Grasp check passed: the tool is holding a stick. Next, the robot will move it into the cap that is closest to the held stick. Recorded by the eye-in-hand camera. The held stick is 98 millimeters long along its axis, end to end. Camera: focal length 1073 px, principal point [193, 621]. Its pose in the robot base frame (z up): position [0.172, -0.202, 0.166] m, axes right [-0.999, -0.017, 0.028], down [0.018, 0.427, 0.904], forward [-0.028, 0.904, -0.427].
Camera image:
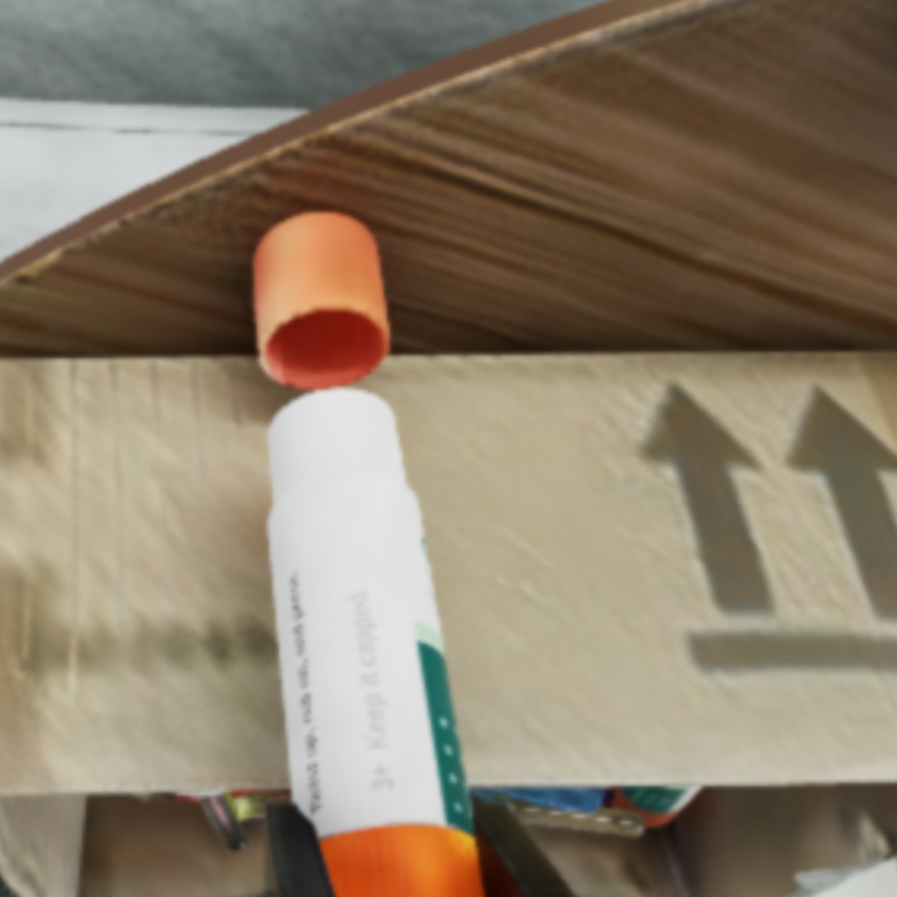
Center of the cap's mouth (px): [323, 350]
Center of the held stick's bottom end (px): [331, 431]
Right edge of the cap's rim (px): [384, 342]
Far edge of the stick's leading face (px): [335, 469]
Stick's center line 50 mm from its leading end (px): [363, 673]
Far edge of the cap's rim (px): [327, 387]
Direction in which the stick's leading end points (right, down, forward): [-0.04, -0.87, 0.49]
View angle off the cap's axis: 51°
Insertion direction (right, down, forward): [-0.03, -0.90, 0.43]
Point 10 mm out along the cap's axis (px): [327, 391]
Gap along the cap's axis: 25 mm
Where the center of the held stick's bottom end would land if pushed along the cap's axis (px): [320, 326]
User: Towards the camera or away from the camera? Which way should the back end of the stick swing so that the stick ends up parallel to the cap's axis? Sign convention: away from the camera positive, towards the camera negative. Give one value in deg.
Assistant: 4
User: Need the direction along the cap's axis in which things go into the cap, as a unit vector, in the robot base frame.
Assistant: [0.00, 0.00, -1.00]
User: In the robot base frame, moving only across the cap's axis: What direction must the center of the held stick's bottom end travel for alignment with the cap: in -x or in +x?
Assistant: -x
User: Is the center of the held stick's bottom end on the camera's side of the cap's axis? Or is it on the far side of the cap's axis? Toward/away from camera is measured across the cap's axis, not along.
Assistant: Camera's side
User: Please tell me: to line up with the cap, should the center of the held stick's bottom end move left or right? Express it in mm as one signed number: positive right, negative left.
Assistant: 0
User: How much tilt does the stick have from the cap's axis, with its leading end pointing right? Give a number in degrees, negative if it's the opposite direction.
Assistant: -1
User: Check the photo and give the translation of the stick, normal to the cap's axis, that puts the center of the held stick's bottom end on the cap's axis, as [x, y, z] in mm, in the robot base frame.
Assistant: [-1.5, 7.3, 0.0]
